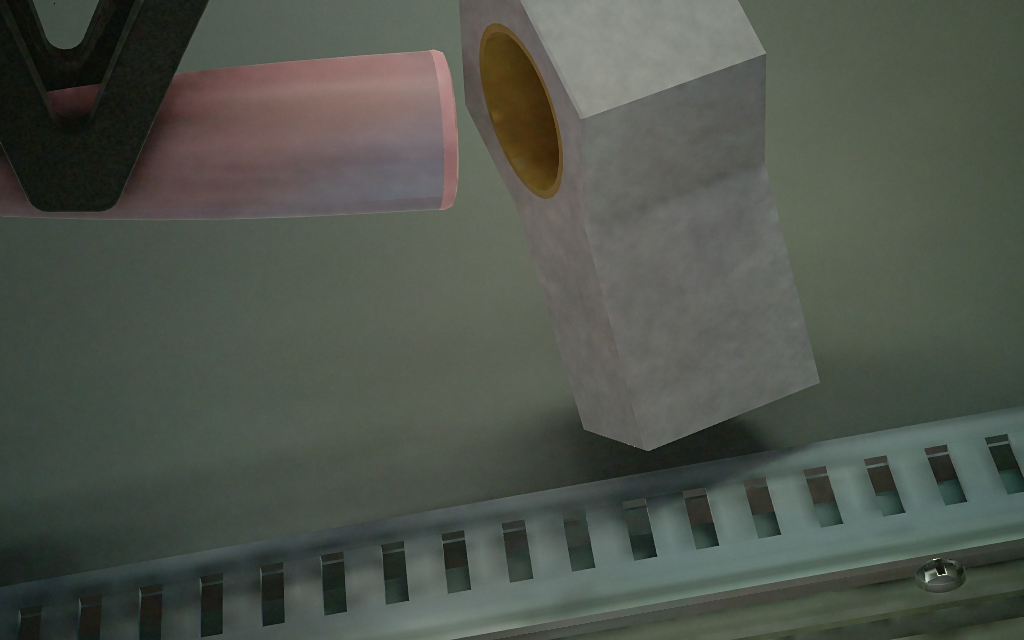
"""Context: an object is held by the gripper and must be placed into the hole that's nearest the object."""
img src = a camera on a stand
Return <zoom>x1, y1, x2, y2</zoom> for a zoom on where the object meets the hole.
<zoom>50, 0, 680, 630</zoom>
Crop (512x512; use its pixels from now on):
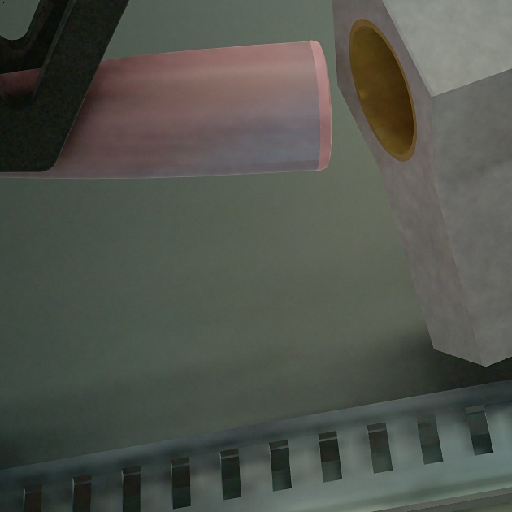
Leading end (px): [327, 107]
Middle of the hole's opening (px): [382, 90]
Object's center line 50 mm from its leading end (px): [93, 111]
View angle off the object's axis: 81°
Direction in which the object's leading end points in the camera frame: [0.98, -0.03, 0.17]
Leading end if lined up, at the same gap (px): [328, 109]
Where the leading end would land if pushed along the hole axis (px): [381, 87]
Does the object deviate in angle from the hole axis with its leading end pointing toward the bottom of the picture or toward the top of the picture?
Down
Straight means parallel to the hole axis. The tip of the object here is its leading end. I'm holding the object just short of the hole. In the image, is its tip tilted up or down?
Down
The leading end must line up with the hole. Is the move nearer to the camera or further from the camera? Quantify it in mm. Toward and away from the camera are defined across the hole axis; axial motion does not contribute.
0.0 mm
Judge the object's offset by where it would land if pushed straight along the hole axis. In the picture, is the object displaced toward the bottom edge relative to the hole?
No
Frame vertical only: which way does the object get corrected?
Toward the bottom
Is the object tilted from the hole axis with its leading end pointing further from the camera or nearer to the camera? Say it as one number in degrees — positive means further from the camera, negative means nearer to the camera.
-10
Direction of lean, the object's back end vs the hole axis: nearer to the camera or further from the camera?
Further
